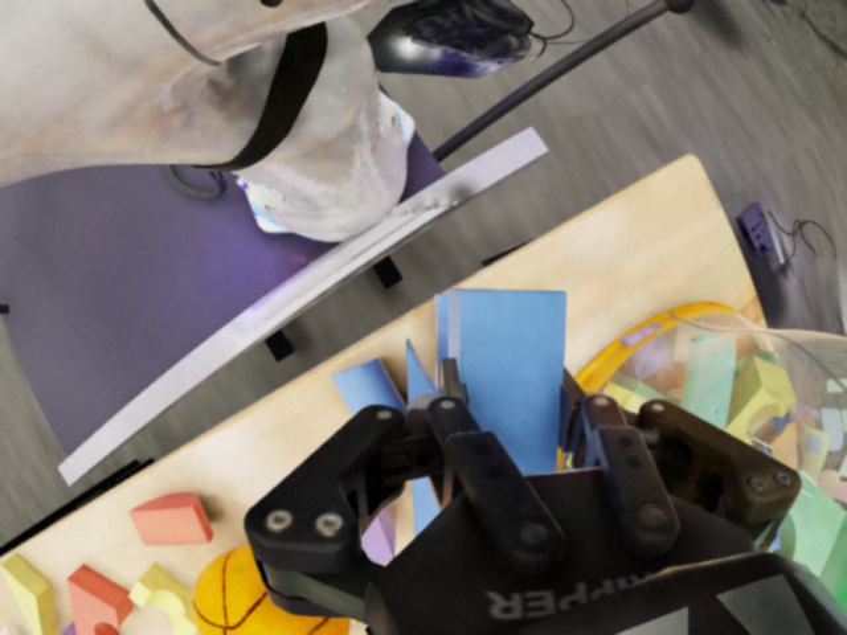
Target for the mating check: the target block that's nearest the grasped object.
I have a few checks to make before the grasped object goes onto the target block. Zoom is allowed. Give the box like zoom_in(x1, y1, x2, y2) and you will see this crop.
zoom_in(390, 230, 630, 470)
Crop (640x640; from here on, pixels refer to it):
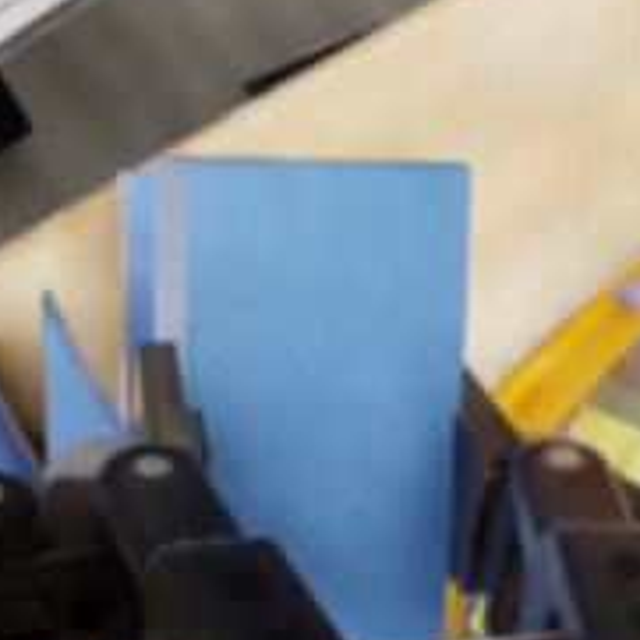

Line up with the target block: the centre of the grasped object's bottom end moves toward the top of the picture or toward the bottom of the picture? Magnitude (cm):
down, 0.3 cm

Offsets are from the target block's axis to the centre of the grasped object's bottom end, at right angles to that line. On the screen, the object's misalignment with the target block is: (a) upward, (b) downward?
(a) upward

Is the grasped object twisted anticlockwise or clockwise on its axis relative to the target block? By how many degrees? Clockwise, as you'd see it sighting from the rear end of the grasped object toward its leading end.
clockwise, 1°

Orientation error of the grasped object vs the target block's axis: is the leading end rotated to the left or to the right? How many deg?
right, 2°

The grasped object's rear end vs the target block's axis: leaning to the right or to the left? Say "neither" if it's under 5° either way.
neither

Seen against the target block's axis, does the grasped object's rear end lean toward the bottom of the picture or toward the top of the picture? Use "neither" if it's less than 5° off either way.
neither

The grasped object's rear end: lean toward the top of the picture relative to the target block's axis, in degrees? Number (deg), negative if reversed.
-1
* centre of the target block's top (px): (199, 318)
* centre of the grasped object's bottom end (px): (248, 352)
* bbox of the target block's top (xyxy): [125, 169, 270, 462]
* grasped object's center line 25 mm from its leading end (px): (269, 377)
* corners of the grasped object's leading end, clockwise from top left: (155, 155), (345, 157), (333, 533), (151, 537)
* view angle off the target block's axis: 11°
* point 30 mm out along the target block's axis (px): (216, 335)
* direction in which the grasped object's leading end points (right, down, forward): [0.00, -0.07, 1.00]
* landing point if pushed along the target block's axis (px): (200, 306)
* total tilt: 2°
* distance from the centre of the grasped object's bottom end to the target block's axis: 0.3 cm
